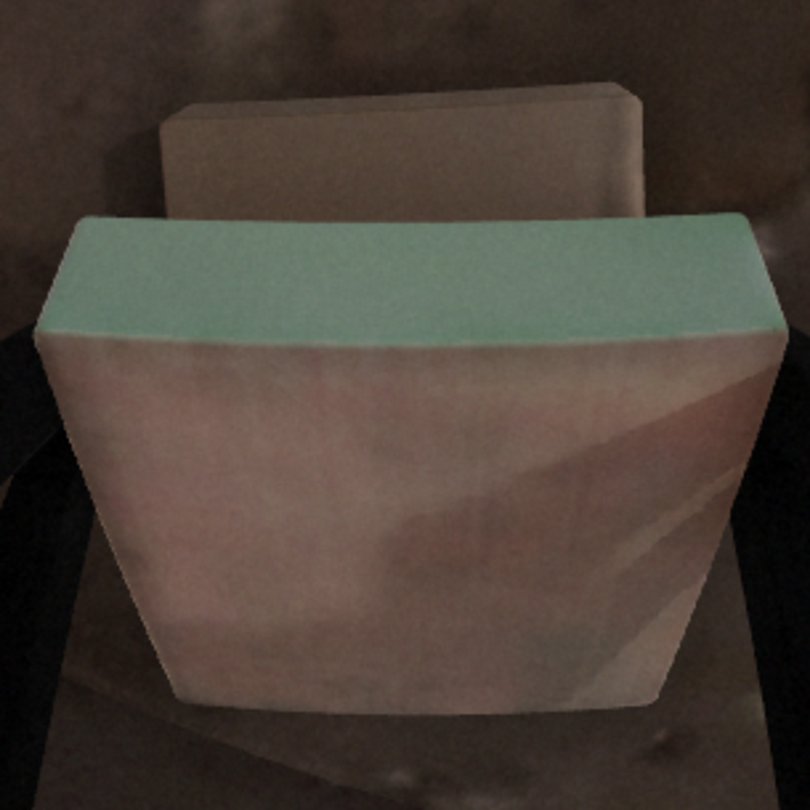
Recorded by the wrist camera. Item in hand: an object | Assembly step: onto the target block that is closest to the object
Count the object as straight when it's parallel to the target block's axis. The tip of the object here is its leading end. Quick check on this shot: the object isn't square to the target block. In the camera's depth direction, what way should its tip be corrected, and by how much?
Away from the camera, 26°
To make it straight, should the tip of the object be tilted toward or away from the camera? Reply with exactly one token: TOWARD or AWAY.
AWAY
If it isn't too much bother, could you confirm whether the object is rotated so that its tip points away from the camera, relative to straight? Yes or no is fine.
No
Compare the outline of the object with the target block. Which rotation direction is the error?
Clockwise
